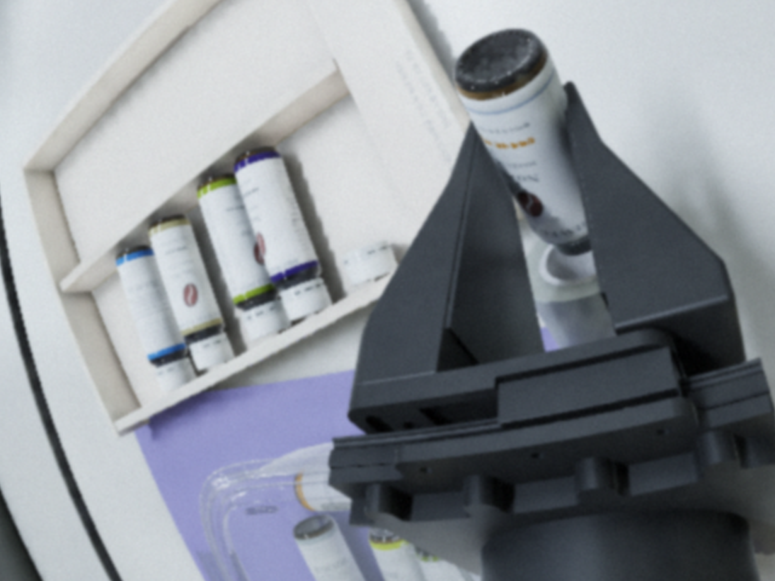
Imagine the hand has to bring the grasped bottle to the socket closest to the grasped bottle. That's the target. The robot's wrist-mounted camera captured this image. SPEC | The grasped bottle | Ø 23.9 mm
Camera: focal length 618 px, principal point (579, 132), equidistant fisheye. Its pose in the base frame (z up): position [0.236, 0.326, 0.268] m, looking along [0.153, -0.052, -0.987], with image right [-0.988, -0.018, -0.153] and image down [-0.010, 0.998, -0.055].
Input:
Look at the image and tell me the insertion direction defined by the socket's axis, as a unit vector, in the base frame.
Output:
[-0.34, 0.81, -0.48]
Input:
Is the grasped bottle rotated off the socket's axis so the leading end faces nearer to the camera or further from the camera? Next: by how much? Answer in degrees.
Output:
further, 20°
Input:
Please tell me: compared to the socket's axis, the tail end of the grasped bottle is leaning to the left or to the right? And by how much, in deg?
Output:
right, 1°
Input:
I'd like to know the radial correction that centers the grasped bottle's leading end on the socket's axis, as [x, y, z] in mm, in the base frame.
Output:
[1.6, -1.8, -4.1]
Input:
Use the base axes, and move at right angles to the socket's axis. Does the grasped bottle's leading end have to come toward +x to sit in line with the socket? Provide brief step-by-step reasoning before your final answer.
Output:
Move to the right ≈ 0.2 mm, along [-0.86, -0.47, -0.18]
Move further from the camera ≈ 4.7 mm, along [0.38, -0.35, -0.86]
x: 0.2 × -0.86 + 4.7 × 0.38 = 1.6 mm
=> yes
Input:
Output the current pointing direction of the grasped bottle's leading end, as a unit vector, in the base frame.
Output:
[-0.17, 0.65, -0.74]
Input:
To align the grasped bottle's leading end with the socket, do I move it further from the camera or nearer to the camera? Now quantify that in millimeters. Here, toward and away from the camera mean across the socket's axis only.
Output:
further, 4.7 mm
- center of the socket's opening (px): (587, 249)
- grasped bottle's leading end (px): (577, 232)
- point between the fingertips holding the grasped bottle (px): (532, 112)
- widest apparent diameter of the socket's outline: 91 px
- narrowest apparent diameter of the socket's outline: 49 px
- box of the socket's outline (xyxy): [545, 220, 630, 280]
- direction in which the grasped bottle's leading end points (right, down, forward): [0.27, 0.69, 0.67]
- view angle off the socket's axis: 58°
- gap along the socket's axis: 10.1 mm
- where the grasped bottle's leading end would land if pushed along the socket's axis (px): (590, 256)
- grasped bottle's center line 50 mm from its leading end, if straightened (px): (506, 92)
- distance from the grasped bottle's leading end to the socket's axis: 4.7 mm
